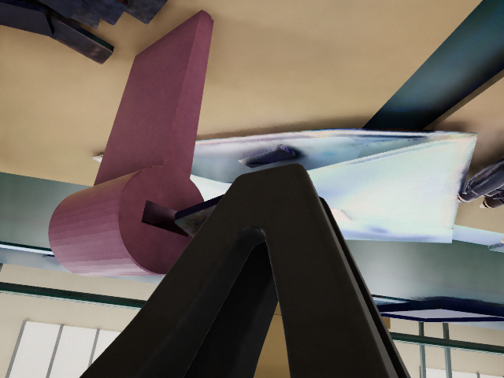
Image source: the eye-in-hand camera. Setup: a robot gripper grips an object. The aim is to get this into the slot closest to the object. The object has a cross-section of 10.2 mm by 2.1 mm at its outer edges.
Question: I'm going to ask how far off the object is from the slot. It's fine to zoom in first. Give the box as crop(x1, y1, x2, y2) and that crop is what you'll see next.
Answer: crop(120, 160, 260, 300)
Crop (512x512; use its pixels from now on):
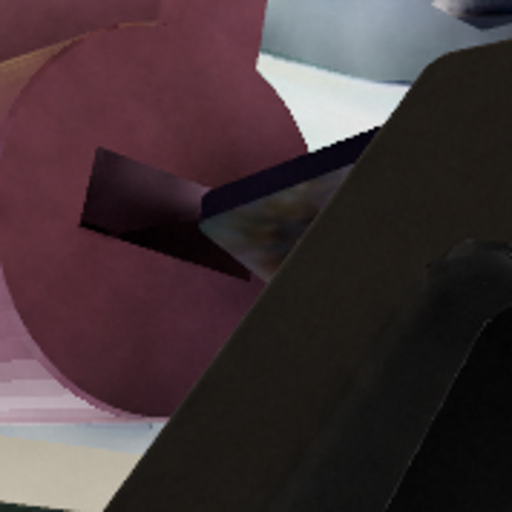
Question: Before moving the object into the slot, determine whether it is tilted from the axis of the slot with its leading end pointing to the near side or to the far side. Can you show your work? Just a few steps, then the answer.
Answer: Leading end at [244, 250]
10 mm back along its center line: [379, 201]
If it were straight, that would be at [354, 235]
The difference has a component of 38.5 px to the far side
At about 12.1 px/mm, that's 38.5 / 12.1 = 3.2 mm
Its rear end leans asin(3.2 / 10) = 19° that way, so its leading end points to the near side
Answer: near side
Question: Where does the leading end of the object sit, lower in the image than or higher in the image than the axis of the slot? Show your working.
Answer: Leading end at [244, 250], slot at [176, 216]
Gap along the axis ≈ 3.1 mm
Pushed straight in, it lands at [213, 254]
Its miss has a component of 43.1 px toward the bottom of the picture
Scale that way ≈ 15.72 px/mm
Offset = 43.1 / 15.72 = 2.7 mm
Answer: lower
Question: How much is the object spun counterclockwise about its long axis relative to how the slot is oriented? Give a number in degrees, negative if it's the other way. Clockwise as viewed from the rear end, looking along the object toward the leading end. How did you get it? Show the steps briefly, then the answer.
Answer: Across its leading end, its midline runs from [243, 264] to [245, 236]
Matched to the slot, that would run from [245, 265] to [243, 235]
So it's rolled about 11° clockwise
Answer: -11
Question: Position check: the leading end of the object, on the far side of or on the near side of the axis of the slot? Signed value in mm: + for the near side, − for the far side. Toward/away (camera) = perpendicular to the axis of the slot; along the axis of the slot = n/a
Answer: -2.5
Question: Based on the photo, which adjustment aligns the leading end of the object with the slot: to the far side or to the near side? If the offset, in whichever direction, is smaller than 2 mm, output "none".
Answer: near side
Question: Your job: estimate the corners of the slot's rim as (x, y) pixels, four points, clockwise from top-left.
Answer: [97, 145], [263, 208], [250, 282], [78, 226]
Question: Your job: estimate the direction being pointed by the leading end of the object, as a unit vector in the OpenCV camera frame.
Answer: [-0.88, 0.33, 0.34]
